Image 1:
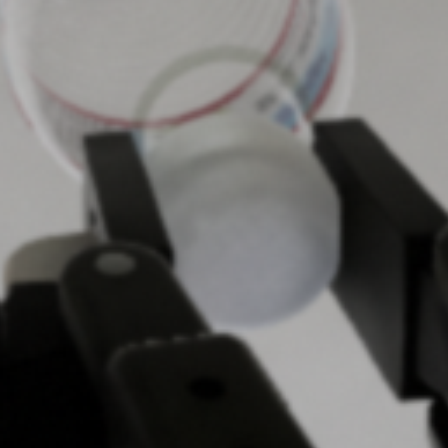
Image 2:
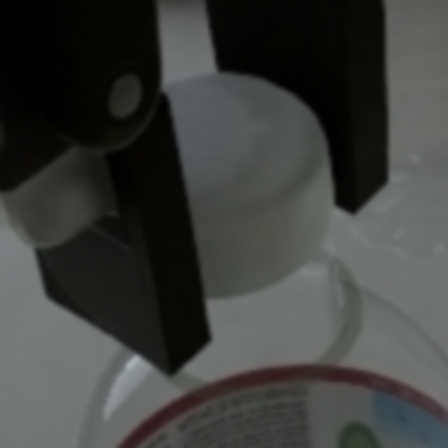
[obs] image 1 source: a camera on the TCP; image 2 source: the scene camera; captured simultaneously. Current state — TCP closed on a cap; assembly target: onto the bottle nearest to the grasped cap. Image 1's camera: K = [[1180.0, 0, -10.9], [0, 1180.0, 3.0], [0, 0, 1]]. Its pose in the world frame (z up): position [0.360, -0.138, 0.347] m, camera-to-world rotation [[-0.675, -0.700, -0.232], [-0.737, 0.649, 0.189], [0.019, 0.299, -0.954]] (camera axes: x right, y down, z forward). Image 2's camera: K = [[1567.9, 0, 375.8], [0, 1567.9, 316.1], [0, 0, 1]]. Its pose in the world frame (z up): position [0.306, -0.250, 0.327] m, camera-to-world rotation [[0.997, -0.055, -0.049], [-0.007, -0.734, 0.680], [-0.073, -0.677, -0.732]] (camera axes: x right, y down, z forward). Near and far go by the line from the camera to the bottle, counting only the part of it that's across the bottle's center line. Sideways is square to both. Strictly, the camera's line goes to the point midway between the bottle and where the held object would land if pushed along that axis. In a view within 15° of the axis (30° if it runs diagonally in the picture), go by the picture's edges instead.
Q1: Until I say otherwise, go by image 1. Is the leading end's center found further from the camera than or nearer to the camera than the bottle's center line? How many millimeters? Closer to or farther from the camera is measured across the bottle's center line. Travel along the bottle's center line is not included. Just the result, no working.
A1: 4.0 mm further
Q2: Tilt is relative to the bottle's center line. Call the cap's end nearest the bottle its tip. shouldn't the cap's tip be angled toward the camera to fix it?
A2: yes
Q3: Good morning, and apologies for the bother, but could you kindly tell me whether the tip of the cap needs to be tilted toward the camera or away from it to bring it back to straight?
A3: Toward
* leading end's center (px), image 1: [226, 206]
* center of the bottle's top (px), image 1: [238, 164]
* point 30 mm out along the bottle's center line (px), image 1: [295, 275]
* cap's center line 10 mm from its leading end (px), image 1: [241, 238]
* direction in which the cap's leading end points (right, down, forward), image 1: [-0.01, -0.26, 0.97]
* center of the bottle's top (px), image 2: [240, 256]
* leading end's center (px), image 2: [217, 215]
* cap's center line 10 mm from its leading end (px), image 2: [207, 153]
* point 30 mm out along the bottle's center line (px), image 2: [201, 55]
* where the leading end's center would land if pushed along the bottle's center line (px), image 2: [219, 228]
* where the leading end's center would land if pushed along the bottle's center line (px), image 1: [223, 199]
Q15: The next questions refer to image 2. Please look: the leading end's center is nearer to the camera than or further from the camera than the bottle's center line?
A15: further
